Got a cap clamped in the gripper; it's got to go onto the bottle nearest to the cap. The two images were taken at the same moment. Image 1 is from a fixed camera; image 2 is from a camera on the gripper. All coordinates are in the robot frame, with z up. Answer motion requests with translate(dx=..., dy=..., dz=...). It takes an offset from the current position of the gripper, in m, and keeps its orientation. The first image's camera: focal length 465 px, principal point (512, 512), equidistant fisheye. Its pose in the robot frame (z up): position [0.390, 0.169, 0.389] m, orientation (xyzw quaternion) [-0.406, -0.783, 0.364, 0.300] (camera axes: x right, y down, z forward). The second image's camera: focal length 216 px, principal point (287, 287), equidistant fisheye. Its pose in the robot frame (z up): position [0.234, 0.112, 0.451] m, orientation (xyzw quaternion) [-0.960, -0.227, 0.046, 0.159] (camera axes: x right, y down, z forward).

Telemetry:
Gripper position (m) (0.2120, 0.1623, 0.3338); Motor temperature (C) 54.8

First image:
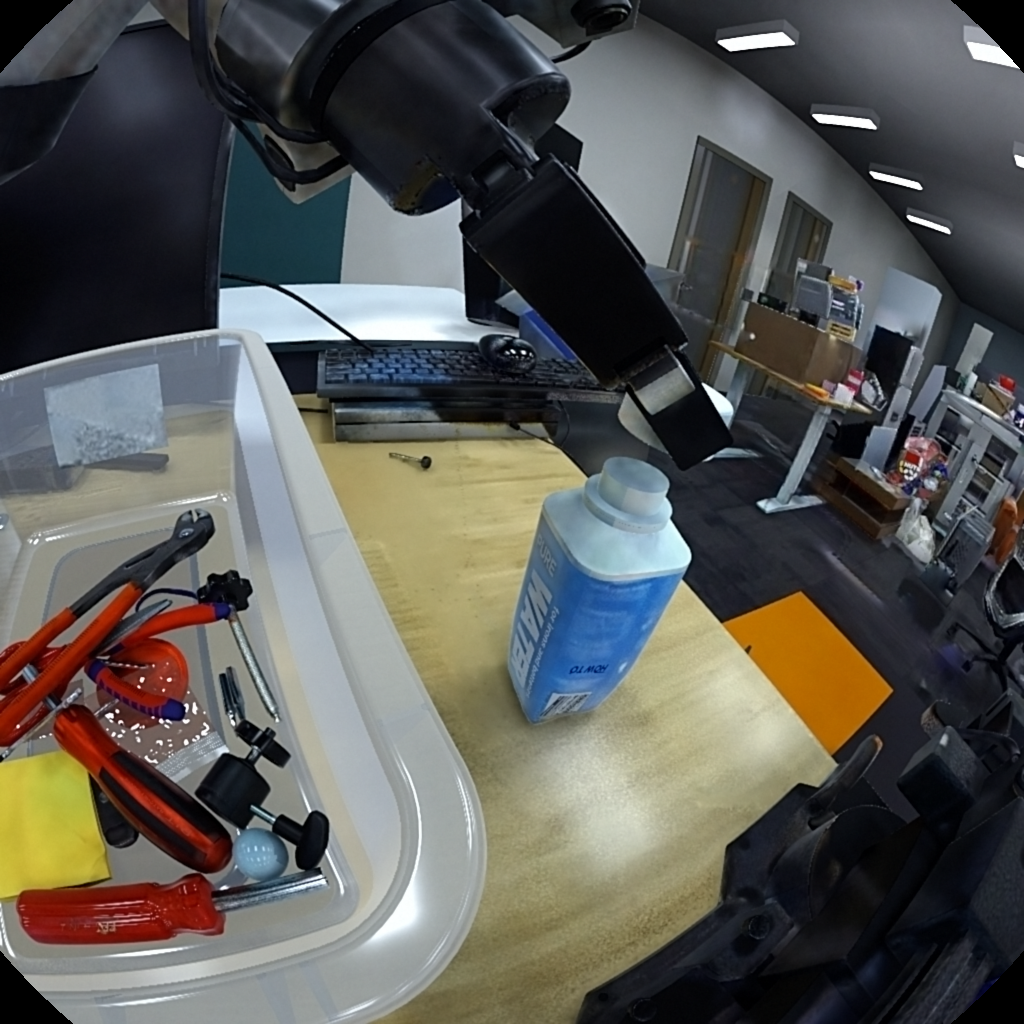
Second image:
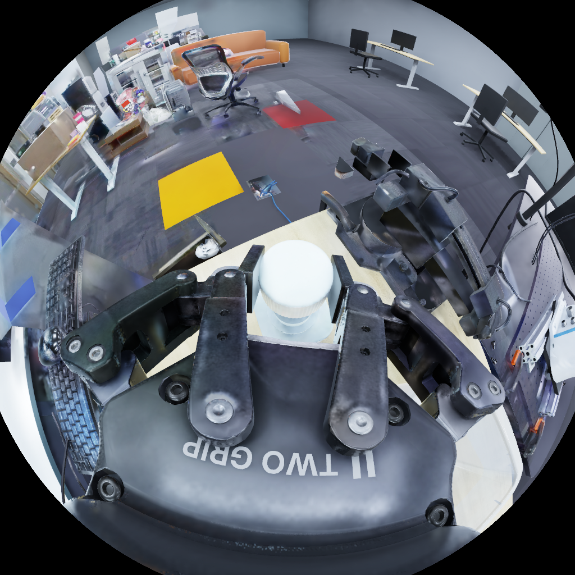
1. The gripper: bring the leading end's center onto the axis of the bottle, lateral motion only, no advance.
translate(dx=0.0019, dy=-0.0055, dz=0.0000)
